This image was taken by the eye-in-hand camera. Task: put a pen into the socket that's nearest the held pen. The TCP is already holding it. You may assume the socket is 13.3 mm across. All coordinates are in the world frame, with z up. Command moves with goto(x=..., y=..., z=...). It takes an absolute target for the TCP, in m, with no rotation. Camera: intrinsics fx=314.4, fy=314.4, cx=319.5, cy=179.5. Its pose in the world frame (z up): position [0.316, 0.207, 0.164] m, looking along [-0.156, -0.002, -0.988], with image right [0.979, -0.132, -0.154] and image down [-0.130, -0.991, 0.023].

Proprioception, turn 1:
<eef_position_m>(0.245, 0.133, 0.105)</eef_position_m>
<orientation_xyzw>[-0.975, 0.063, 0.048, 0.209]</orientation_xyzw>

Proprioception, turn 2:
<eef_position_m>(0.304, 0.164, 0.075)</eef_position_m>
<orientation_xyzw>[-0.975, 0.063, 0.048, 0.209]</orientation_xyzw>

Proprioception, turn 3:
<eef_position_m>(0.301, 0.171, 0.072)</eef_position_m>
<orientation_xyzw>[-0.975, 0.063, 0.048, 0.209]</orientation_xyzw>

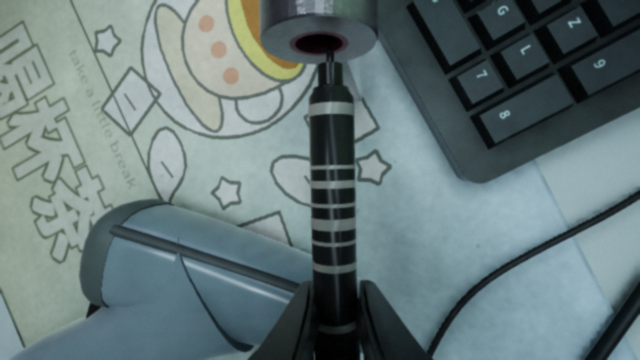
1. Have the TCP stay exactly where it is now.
goto(x=0.301, y=0.171, z=0.072)

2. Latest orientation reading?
[-0.975, 0.063, 0.048, 0.209]

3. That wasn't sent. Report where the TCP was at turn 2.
(0.304, 0.164, 0.075)
